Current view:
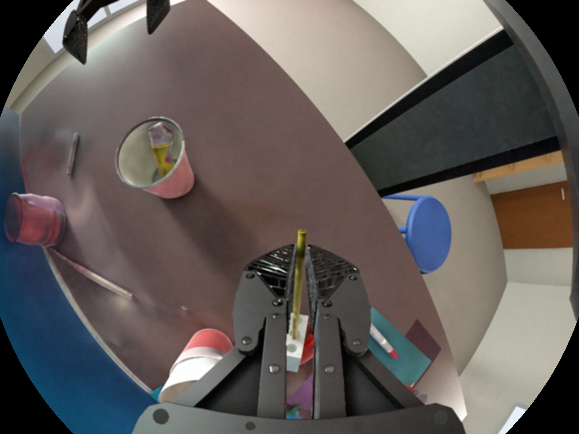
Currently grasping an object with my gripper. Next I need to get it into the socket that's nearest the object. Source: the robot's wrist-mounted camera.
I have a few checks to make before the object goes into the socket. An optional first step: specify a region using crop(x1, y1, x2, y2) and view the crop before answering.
crop(240, 290, 340, 390)
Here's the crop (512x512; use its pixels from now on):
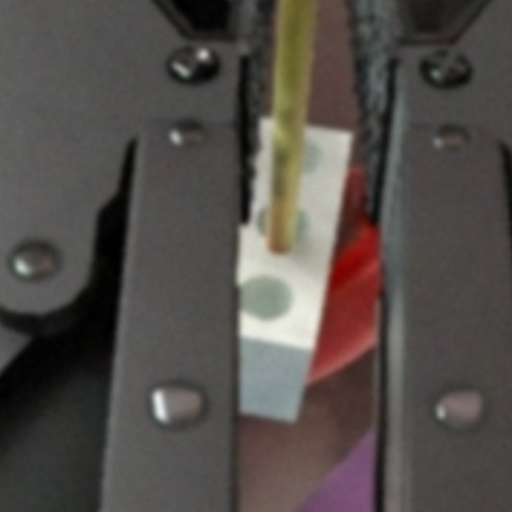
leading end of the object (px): (280, 244)
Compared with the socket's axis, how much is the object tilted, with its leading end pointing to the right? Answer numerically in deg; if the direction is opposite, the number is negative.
3
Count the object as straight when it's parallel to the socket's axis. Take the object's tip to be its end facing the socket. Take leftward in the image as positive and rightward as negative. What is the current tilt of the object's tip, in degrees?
-3°
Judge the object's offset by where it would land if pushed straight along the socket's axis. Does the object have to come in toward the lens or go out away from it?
out
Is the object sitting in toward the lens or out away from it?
in
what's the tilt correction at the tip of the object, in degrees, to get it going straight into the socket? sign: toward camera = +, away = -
+2°
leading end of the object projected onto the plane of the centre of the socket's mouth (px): (279, 246)
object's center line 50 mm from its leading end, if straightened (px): (309, 78)
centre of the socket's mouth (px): (282, 223)
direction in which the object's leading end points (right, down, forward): [-0.03, 0.93, 0.37]
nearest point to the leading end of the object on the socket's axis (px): (282, 220)
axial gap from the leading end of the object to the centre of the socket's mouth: 0.9 mm
